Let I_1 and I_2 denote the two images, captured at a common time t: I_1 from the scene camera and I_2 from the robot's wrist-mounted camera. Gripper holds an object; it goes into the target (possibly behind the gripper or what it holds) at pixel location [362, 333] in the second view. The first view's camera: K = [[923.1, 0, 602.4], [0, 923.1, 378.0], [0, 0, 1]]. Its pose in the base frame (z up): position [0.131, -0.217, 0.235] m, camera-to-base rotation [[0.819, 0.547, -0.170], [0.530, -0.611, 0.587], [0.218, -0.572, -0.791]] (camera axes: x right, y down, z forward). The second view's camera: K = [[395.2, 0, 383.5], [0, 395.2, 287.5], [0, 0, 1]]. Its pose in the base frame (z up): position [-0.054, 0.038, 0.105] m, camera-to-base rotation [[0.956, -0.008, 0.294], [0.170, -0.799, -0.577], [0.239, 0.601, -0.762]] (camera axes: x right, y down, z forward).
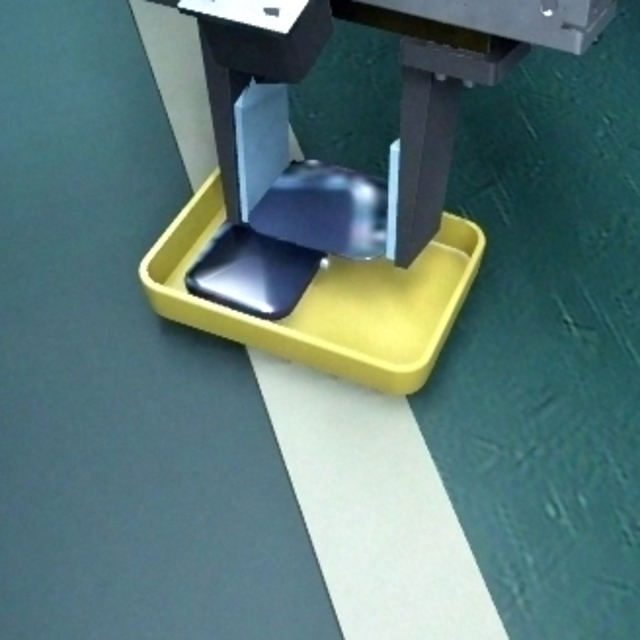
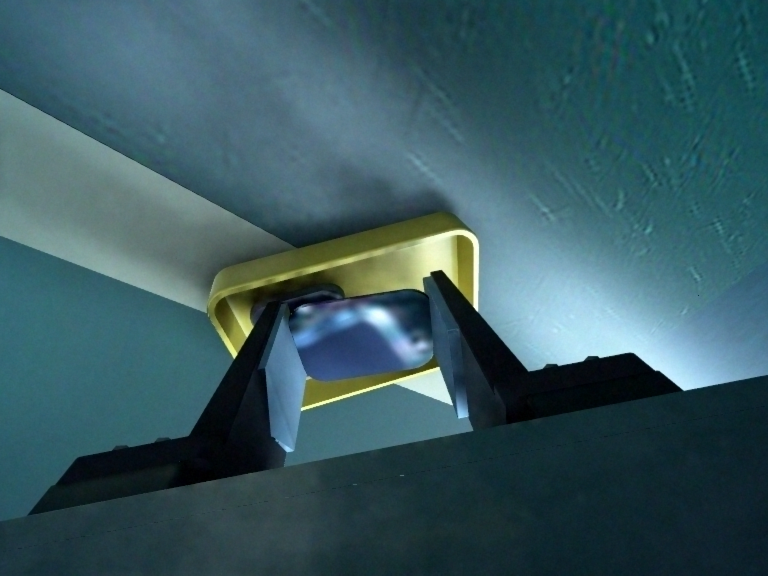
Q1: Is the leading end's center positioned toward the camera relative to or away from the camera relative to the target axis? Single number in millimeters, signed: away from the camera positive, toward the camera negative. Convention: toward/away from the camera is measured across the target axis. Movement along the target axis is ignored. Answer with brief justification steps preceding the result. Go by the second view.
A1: The second view: leading end at (364, 336), target at (362, 333)
The first view: leading end at (335, 211), target at (323, 252)
Let g be the gap along the axis, d the offset away from the second view's camera, and s the offset to the right in the second view
s ≈ 0.6 mm
In the second view it looks 1.1 mm out along the axis: 0.71 g + 0.7 d = 1.1
In the first view it looks 13.0 mm out along the axis: 0.67 g - 0.67 d - 0.3 s = 13.0
Solving: g = 10.5 mm, d = -9.1 mm
Answer: -9.1
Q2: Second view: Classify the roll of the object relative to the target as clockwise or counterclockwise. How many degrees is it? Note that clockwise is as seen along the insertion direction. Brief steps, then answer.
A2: Across its leading end, its midline runs from (299, 346) to (430, 326)
Matched to the target, that would run from (299, 347) to (430, 324)
So it's rolled about 2° clockwise
Answer: Clockwise, 2°
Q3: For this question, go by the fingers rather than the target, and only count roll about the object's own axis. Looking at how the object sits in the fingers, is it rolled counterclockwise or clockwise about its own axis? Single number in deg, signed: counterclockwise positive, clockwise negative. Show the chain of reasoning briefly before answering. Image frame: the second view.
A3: Across its leading end, its midline runs from (299, 346) to (430, 326)
Square in the fingers, that would run from (299, 347) to (430, 324)
So it's rolled about 2° clockwise
Answer: -2
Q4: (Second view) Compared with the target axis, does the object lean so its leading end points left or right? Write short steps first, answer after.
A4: Leading end at (364, 336)
10 mm back along its center line: (367, 358)
If it were straight, that would be at (371, 357)
The difference has a component of 4.2 px left
At about 3.11 px/mm, that's 4.2 / 3.11 = 1.4 mm
Its tail end leans asin(1.4 / 10) = 8° that way, so its leading end points right
Answer: Right
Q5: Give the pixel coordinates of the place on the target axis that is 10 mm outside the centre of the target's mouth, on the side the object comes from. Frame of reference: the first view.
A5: (322, 230)
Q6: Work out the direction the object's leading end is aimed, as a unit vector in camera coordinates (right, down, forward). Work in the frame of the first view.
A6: [-0.09, 0.62, 0.78]
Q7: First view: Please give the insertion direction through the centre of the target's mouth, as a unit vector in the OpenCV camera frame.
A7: [-0.22, 0.57, 0.79]
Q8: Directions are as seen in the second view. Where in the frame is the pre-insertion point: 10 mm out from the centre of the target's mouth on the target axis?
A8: (368, 352)
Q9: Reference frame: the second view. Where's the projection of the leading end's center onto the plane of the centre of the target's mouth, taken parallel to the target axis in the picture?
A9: (359, 315)
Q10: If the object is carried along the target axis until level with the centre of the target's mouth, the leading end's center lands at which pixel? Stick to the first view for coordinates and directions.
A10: (335, 234)
